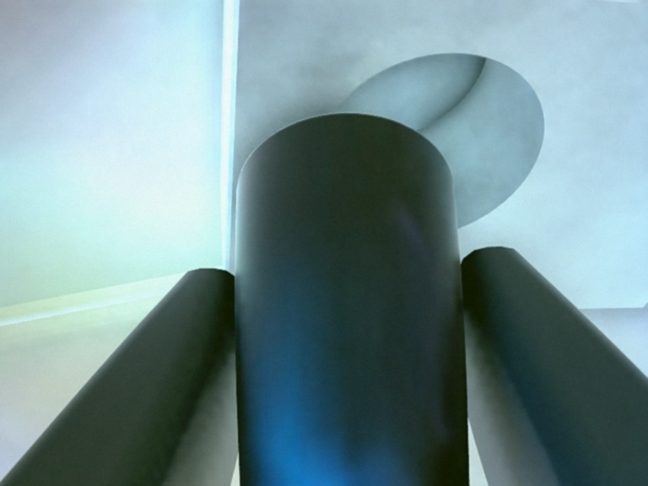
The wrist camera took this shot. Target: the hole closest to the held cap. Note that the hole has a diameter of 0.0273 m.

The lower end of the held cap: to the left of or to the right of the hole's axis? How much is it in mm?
10.1 mm left
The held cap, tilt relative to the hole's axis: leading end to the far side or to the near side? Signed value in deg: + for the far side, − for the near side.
0
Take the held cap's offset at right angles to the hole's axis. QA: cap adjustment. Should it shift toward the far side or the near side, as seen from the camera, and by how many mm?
Far side, 4.7 mm
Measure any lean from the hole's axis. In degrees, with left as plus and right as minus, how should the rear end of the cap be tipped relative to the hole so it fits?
-7°
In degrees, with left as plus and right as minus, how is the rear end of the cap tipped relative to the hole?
+7°
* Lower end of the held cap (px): (344, 195)
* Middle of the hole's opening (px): (428, 157)
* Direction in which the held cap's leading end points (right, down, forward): [0.00, -0.75, 0.66]
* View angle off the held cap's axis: 45°
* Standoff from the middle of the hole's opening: 7.2 mm
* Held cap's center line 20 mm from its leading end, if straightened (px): (378, 351)
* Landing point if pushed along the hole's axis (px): (335, 153)
